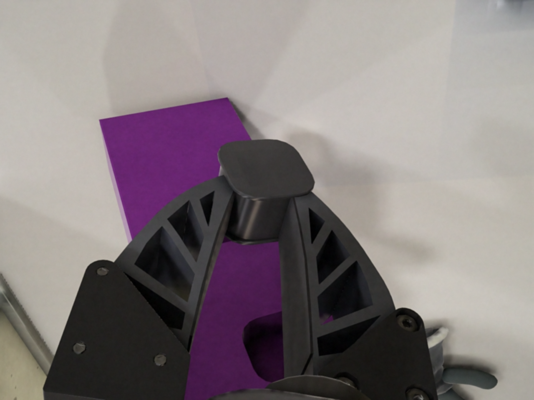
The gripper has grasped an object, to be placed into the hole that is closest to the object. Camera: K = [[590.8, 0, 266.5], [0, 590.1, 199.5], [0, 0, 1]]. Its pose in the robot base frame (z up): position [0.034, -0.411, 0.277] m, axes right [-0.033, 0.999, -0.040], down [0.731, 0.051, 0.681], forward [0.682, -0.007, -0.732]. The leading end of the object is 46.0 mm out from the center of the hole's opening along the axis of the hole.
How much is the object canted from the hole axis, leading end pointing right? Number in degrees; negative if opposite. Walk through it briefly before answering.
Leading end at (253, 215)
20 mm back along its center line: (265, 168)
If it were straight, that would be at (254, 168)
The difference has a component of 10.9 px right
At about 3.29 px/mm, that's 10.9 / 3.29 = 3.3 mm
Its rear end leans asin(3.3 / 20) = 9° that way, so its leading end points left
Answer: -9
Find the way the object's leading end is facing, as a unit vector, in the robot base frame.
[0.99, -0.17, 0.03]
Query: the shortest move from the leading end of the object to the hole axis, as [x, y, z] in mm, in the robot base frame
[0.0, 12.9, 17.8]
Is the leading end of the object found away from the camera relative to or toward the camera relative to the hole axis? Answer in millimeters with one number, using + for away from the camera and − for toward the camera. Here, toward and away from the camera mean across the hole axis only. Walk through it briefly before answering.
Leading end at (253, 215), hole at (284, 344)
Gap along the axis ≈ 46.0 mm
Pushed straight in, it lands at (251, 302)
Its miss has a component of 40.0 px away from the camera
Scale that way ≈ 2.26 px/mm
Offset = 40.0 / 2.26 = 17.7 mm
Answer: 17.7
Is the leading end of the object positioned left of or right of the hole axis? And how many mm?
Left, 13.0 mm
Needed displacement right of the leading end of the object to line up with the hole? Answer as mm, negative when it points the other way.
13.0
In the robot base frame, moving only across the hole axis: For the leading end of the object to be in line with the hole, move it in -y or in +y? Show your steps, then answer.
Move right ≈ 13.0 mm, along [0.00, 1.00, 0.01]
Move away from the camera ≈ -17.7 mm, along [0.00, 0.01, -1.00]
y: 13.0 × 1.0 + -17.7 × 0.01 = 12.8 mm
Answer: +y
